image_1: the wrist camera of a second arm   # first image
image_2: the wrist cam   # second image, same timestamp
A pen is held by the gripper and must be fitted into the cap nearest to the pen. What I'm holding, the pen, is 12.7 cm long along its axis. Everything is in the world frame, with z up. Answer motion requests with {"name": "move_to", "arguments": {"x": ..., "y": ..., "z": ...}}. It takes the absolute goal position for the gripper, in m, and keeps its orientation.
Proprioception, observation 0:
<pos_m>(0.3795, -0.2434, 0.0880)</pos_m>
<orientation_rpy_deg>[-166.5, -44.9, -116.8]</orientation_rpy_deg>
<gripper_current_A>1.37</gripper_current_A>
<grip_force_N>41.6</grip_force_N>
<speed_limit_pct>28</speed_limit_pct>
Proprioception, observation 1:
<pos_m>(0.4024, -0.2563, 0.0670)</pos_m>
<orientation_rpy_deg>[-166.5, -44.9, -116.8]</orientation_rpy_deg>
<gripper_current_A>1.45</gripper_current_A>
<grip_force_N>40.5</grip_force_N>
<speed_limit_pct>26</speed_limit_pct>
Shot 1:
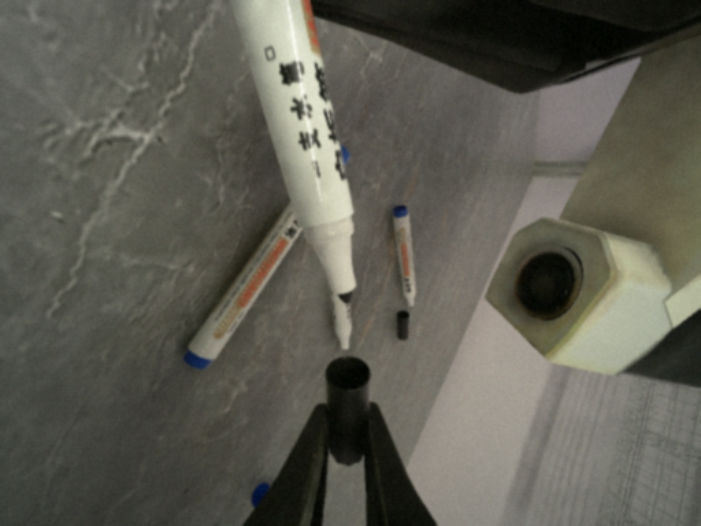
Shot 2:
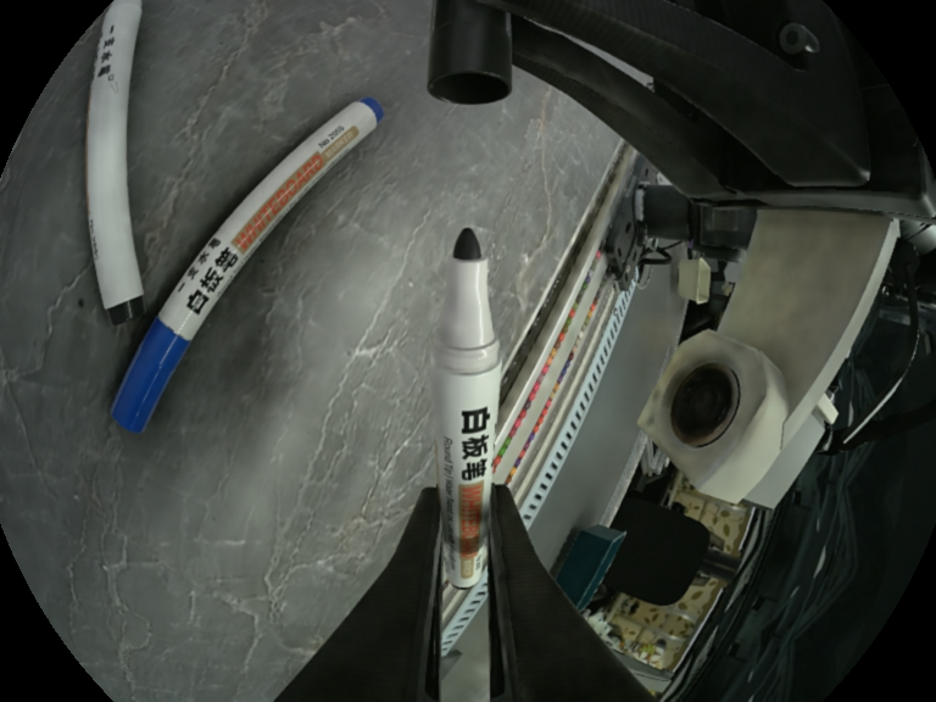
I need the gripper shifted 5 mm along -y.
{"name": "move_to", "arguments": {"x": 0.4024, "y": -0.2613, "z": 0.0670}}
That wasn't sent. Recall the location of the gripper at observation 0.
(0.3795, -0.2434, 0.0880)
